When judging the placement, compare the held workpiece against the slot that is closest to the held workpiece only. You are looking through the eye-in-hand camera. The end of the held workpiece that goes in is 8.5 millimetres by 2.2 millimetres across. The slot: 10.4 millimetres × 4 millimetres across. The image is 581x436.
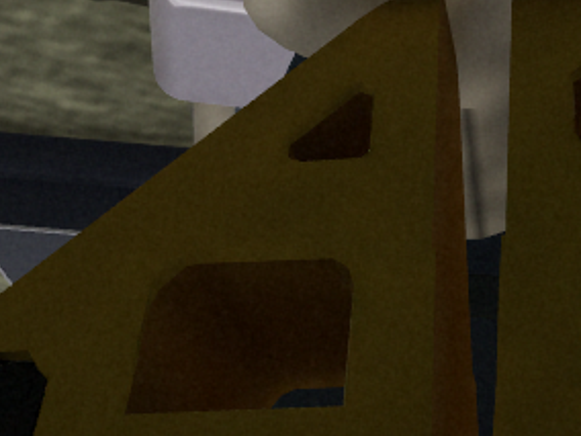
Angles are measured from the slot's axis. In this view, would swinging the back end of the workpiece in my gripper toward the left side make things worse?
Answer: Yes
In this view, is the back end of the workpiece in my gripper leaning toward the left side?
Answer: Yes
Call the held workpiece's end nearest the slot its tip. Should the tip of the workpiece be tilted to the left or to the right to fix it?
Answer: The tip should be tilted to the left.
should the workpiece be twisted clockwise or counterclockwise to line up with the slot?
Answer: clockwise
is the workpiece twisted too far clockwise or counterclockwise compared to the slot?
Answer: counterclockwise
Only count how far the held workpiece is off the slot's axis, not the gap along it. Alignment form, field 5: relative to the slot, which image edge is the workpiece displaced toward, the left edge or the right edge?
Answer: Left edge
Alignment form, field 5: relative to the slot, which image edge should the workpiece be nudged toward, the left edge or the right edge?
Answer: Right edge
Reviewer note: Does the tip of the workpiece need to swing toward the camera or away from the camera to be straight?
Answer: The tip needs to swing 2.7° toward the camera.
